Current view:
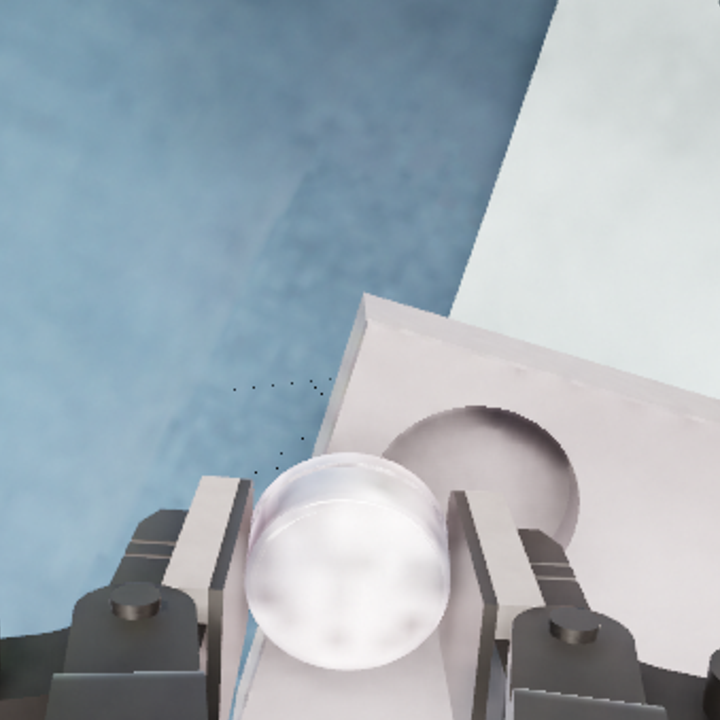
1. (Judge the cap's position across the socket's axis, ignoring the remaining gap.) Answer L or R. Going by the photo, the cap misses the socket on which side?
L

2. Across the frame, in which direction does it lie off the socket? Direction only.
left

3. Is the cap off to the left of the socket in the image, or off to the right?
It's off to the left.

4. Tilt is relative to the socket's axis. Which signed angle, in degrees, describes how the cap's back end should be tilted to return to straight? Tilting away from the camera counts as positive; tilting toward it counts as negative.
-5°

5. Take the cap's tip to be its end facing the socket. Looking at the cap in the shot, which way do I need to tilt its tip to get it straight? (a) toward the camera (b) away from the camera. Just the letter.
b
